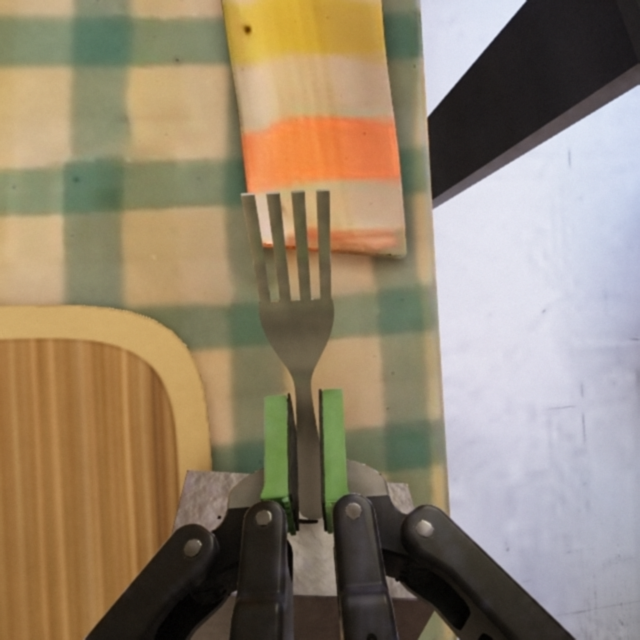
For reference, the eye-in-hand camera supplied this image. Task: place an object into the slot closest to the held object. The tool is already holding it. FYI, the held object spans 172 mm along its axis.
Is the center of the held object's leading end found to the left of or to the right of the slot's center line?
right
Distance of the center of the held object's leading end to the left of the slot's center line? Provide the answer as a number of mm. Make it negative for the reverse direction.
-6
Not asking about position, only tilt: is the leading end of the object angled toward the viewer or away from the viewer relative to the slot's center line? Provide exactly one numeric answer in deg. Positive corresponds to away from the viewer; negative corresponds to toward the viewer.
13
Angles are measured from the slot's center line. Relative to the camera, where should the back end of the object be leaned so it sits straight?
Away from the camera
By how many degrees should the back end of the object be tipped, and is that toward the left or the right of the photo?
9°, toward the right.
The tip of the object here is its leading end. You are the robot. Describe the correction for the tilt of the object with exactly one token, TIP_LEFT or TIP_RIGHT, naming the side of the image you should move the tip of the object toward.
TIP_LEFT
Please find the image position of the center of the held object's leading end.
[315, 518]
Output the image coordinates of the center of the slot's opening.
[302, 521]
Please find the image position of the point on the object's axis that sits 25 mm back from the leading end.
[313, 494]
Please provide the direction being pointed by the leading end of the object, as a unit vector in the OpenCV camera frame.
[0.03, 0.76, 0.65]
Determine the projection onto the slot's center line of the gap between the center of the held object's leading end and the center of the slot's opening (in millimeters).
3 mm
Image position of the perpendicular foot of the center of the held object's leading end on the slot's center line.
[303, 517]
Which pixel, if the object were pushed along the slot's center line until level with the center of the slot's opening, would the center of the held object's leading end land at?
[314, 522]
